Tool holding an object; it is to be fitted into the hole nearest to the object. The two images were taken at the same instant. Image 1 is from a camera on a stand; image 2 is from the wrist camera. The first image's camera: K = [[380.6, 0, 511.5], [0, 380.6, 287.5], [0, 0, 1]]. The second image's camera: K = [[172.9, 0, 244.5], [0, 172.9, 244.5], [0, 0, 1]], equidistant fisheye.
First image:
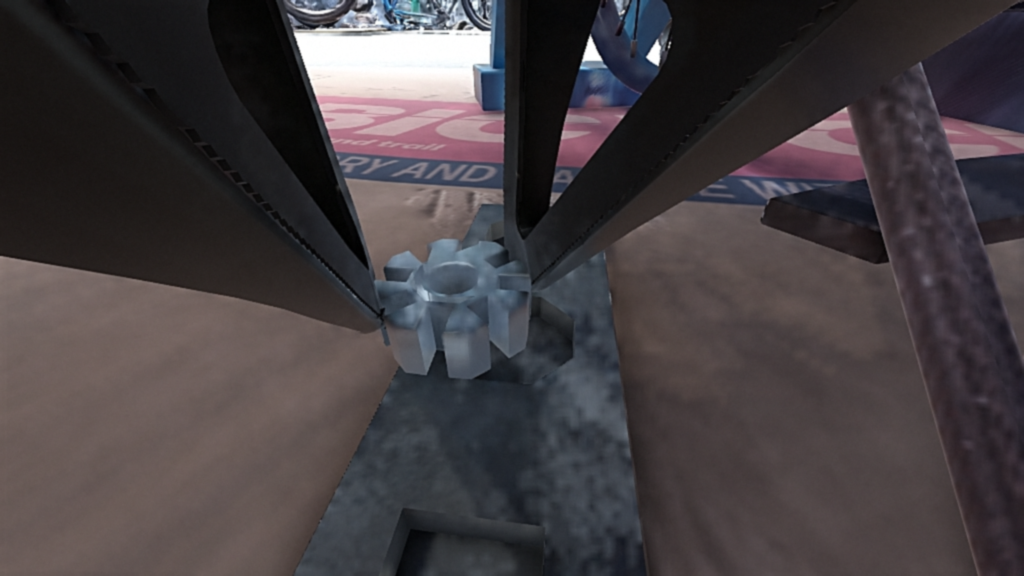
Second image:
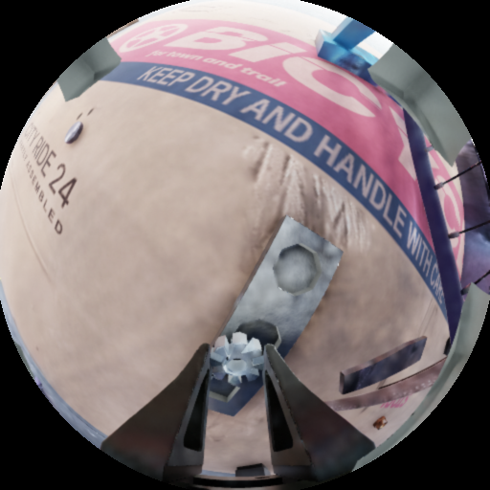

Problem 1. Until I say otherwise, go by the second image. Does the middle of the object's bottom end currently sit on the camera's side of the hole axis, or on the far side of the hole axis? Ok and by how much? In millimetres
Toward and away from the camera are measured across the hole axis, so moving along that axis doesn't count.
1.4 mm to the far side
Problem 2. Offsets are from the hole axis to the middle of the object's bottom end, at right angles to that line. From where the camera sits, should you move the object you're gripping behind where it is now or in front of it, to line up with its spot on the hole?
In front
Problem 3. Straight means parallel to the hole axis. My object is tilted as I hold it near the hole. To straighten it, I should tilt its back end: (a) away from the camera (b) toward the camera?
b
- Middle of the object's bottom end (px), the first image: (458, 322)
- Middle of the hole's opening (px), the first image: (510, 332)
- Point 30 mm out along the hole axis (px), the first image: (507, 219)
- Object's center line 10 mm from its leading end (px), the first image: (453, 285)
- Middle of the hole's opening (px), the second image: (256, 341)
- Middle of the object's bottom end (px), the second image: (236, 353)
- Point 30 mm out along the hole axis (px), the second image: (263, 368)
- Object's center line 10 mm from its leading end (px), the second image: (237, 363)
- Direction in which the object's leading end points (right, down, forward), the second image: [-0.05, 0.00, 1.00]
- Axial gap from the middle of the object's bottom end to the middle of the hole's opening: 9.5 mm
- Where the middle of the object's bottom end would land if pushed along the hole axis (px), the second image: (236, 346)
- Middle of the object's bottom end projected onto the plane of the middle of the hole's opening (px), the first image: (462, 354)
